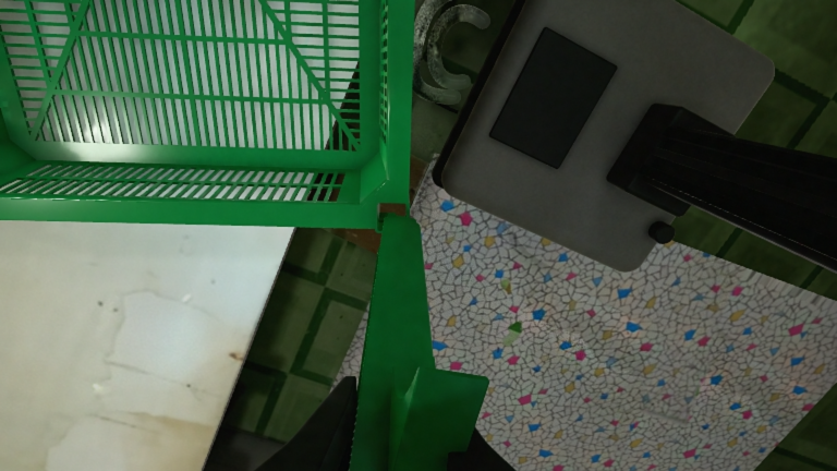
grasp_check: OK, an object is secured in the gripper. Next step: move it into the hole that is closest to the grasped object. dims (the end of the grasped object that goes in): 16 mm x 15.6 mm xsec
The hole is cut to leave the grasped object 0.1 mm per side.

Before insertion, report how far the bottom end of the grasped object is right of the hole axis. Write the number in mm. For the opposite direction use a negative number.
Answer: 4.4

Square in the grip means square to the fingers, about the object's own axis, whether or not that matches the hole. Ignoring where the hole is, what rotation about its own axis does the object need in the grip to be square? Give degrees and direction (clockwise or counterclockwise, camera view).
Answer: 10° counterclockwise

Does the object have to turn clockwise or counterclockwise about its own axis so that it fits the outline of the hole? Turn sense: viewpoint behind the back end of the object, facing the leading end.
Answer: counterclockwise

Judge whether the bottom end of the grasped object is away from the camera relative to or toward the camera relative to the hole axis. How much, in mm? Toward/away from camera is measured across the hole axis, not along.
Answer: away, 5.1 mm

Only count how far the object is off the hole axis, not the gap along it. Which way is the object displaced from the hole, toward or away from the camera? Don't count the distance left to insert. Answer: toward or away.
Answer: away

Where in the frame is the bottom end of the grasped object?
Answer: (399, 229)

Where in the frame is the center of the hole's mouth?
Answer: (392, 217)

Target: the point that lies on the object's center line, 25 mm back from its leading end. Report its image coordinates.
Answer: (399, 247)

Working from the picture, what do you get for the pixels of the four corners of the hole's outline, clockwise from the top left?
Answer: (377, 202), (407, 203), (406, 231), (377, 230)

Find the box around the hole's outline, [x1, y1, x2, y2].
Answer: [377, 202, 407, 231]

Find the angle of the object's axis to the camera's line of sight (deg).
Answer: 20 deg

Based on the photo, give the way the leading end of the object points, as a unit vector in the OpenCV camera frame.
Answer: [-0.03, -0.36, 0.93]

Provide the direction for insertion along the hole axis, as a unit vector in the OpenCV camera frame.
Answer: [-0.03, -0.36, 0.93]

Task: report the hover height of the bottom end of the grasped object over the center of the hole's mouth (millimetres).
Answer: 4.8 mm

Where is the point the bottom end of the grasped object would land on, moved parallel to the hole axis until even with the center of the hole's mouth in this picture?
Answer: (399, 226)
